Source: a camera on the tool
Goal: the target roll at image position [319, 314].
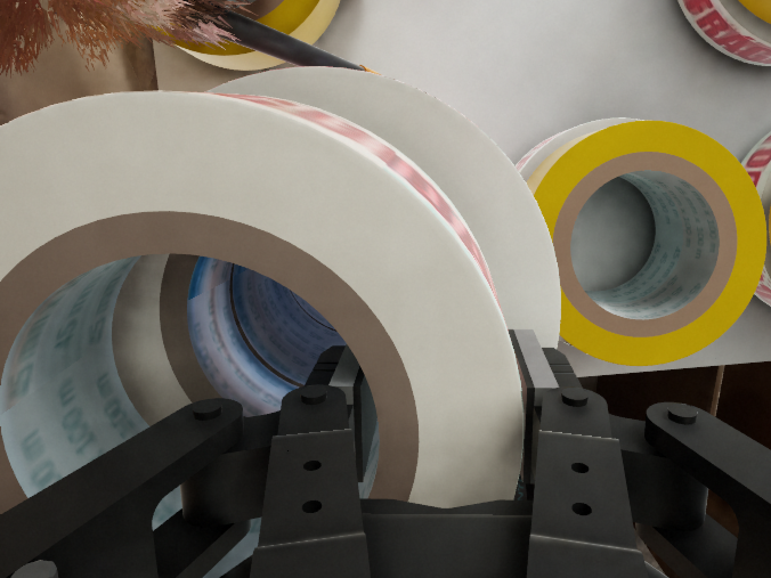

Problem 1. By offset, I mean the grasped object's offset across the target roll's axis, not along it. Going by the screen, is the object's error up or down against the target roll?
The error is down on the screen.
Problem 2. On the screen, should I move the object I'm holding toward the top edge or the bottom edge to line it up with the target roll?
top
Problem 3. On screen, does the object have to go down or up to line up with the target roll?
Up
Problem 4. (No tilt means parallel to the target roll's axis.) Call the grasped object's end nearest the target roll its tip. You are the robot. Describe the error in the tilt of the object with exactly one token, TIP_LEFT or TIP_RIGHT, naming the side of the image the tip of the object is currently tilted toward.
TIP_RIGHT
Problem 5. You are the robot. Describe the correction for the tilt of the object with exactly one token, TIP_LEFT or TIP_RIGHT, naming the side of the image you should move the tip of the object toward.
TIP_LEFT
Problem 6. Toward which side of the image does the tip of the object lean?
Right
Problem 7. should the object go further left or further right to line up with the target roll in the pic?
further right
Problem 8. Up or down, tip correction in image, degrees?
Down 8°
